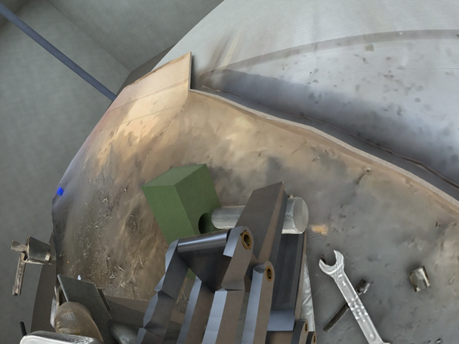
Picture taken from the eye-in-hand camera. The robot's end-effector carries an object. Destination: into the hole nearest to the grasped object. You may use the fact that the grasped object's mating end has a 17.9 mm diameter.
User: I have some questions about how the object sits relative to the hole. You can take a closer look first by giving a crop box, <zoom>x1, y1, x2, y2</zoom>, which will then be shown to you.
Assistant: <zoom>160, 160, 260, 260</zoom>
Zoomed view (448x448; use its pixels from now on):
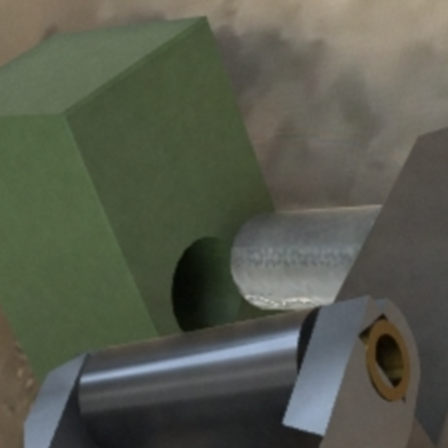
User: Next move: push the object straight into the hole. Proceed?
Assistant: Not yet. Swing the object's back end 3 degrees toward the bottom of the picture and 10 degrees further from the camera, pivoting on its leading end. Move the object 6.1 mm toward the bottom of the picture and 11.0 mm nearer to the camera. Then guide it straight in.
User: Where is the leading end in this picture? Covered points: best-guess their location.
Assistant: (265, 261)
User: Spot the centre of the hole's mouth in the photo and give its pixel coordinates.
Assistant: (208, 290)
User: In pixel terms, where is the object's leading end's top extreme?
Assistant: (267, 213)
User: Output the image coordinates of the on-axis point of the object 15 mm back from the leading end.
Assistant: (323, 260)
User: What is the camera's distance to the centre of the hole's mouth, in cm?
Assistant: 18.6 cm
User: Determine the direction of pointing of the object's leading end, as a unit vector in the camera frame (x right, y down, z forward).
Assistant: [-0.71, 0.15, 0.69]
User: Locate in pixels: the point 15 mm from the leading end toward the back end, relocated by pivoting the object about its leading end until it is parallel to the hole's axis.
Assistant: (332, 265)
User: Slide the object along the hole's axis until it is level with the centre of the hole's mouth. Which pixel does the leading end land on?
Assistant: (249, 260)
